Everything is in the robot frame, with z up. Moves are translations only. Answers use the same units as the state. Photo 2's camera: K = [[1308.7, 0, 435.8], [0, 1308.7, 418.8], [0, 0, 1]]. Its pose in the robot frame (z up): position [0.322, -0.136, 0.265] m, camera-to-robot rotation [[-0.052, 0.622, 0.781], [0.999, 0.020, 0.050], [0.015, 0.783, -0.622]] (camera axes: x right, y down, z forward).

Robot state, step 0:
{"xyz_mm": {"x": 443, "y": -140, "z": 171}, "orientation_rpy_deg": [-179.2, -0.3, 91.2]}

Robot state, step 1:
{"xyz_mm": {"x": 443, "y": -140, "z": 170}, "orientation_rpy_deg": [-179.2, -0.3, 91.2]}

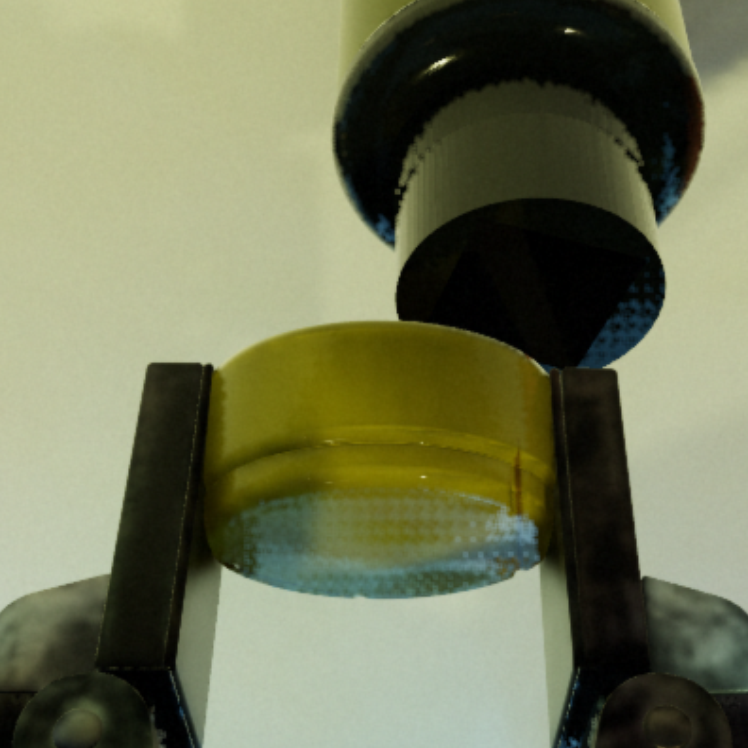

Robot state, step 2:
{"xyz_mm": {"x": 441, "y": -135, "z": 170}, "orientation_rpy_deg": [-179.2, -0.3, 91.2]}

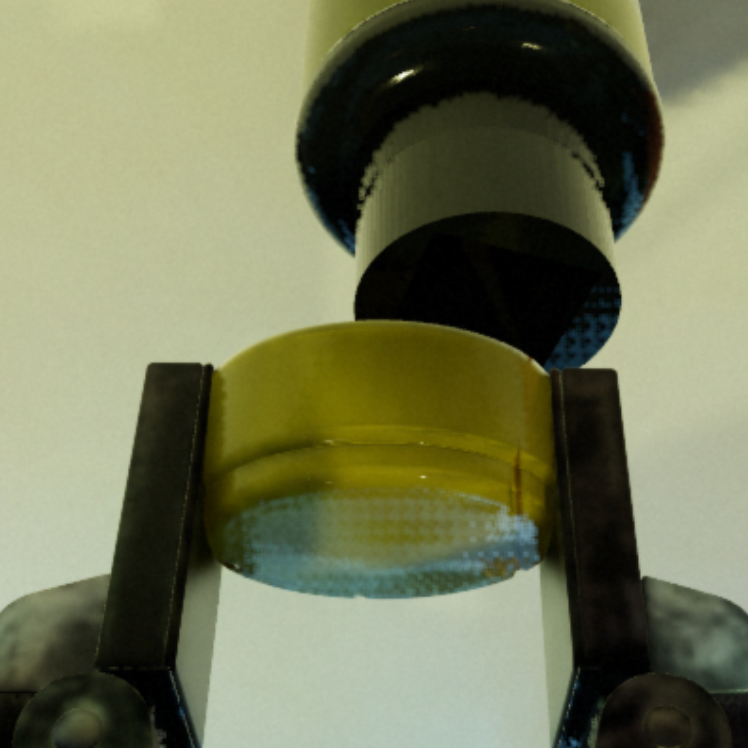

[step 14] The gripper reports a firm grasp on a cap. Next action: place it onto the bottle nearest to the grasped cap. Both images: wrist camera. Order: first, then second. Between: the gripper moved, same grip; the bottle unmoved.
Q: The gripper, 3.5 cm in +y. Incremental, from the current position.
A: {"x": 0, "y": 35, "z": 0}
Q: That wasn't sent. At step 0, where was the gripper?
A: {"x": 443, "y": -140, "z": 171}
